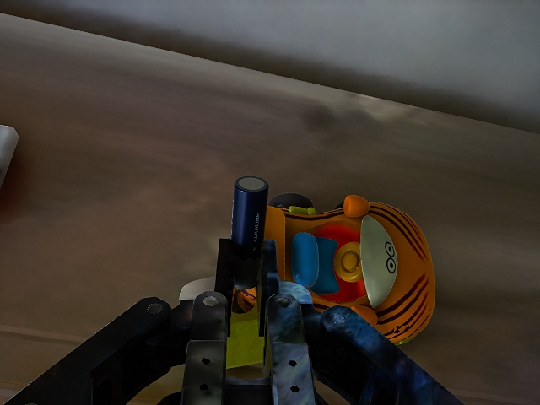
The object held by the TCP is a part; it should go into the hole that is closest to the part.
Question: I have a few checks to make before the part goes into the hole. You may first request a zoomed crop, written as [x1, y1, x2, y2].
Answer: [100, 140, 330, 370]
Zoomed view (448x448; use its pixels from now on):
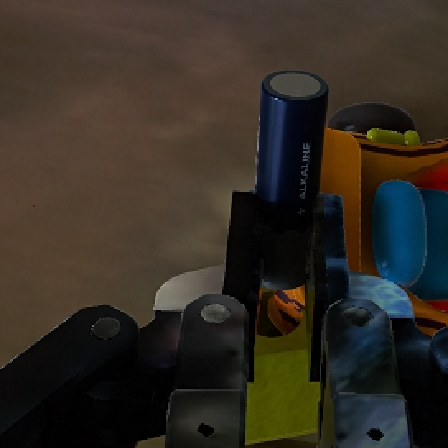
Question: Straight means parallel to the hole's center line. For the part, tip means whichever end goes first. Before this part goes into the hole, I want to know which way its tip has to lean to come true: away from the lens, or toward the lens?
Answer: Away from the lens
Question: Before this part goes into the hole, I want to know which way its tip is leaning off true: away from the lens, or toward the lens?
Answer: Toward the lens
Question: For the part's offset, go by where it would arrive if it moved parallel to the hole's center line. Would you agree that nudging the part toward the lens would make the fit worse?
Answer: Yes
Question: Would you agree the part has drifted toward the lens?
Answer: Yes
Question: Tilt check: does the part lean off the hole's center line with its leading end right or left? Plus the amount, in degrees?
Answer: Left, 1°
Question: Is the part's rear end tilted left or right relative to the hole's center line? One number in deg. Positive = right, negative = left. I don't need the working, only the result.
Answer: +1
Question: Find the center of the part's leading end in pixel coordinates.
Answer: [280, 275]
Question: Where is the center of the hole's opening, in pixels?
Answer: [272, 313]
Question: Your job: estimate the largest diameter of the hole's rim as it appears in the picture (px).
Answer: 60 px
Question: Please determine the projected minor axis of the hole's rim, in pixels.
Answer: 46 px
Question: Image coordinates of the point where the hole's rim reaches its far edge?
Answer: [273, 291]
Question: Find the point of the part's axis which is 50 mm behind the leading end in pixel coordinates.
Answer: [295, 86]
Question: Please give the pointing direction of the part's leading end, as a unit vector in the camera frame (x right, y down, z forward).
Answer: [-0.09, 0.86, 0.50]
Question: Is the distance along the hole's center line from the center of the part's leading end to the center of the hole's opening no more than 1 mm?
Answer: No
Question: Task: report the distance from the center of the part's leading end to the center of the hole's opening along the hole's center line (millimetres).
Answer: 25.8 mm
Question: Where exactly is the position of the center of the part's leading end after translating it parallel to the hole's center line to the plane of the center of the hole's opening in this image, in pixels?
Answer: [276, 346]
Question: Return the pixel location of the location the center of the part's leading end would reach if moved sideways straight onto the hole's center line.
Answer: [275, 243]
